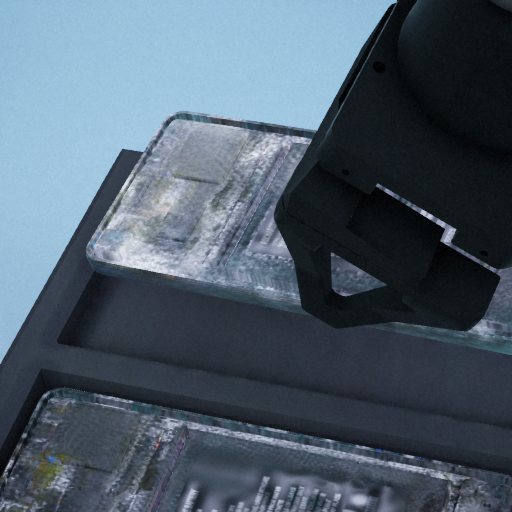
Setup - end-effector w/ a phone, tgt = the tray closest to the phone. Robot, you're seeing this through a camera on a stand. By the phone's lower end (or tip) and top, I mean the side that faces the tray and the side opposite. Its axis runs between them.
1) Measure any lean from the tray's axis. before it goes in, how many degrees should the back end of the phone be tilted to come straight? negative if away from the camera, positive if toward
-4°
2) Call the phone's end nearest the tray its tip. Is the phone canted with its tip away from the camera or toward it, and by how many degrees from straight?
Tip away from the camera, 4°
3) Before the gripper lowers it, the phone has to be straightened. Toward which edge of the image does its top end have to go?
Right
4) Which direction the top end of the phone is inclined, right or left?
It is inclined to the left.
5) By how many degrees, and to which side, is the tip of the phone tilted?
11° to the right
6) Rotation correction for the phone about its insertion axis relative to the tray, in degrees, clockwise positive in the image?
-9
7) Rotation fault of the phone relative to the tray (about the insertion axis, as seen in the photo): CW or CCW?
CW
